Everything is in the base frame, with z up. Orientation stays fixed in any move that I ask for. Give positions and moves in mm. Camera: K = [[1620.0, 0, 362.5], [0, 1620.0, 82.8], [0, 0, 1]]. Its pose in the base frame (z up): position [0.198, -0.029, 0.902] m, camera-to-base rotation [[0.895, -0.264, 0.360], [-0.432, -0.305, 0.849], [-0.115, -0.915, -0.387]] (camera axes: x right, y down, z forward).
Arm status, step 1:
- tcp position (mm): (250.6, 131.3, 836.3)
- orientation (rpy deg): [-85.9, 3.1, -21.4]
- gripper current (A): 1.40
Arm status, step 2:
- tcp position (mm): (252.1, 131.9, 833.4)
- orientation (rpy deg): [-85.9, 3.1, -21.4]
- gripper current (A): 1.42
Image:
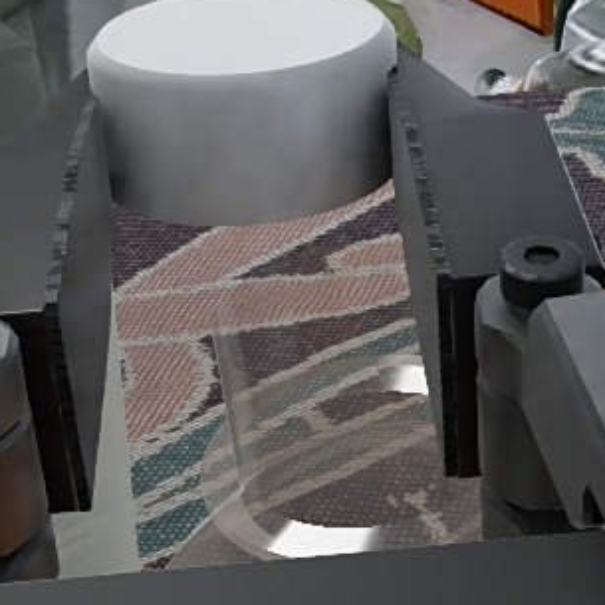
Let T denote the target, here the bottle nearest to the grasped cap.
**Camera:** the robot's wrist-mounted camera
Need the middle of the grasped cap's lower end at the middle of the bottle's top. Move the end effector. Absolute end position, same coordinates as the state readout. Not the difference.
(255.5, 116.8, 804.7)

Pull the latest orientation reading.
[-85.9, 3.1, -21.4]

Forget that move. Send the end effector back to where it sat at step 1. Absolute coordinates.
(250.6, 131.3, 836.3)
